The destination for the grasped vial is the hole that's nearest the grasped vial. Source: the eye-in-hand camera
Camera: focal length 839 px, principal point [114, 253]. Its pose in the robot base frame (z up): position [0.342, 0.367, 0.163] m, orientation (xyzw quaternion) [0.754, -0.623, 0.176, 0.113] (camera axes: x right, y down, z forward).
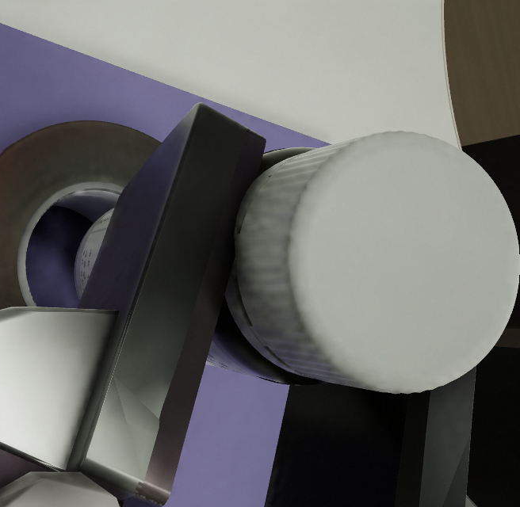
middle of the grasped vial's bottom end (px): [141, 272]
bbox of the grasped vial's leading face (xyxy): [72, 203, 206, 342]
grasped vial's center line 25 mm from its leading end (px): [189, 270]
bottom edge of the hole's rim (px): [105, 342]
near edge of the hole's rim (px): [26, 271]
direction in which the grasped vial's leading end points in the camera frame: [-0.24, 0.03, 0.97]
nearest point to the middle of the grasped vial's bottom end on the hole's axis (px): [116, 263]
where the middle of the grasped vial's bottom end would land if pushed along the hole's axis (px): [123, 273]
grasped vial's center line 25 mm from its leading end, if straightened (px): [218, 267]
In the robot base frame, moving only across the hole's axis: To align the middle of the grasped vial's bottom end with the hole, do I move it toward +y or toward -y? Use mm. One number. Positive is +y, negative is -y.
4.7
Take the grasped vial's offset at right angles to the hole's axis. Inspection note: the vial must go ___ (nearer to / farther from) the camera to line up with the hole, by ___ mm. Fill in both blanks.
Nearer to, 4.4 mm
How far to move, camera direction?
4.4 mm toward the camera.
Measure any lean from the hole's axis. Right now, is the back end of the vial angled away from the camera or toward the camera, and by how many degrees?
Toward the camera, 10 degrees
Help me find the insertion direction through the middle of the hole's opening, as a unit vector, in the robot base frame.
[0.00, 0.00, -1.00]
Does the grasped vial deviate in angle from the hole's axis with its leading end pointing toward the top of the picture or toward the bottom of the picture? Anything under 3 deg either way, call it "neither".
neither
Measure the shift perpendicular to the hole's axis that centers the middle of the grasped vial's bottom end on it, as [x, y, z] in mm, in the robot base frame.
[0.6, 4.7, 0.0]
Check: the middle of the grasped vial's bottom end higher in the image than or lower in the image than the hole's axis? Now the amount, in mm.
lower, 1.8 mm
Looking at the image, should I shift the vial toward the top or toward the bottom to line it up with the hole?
Shift it toward the top of the image.
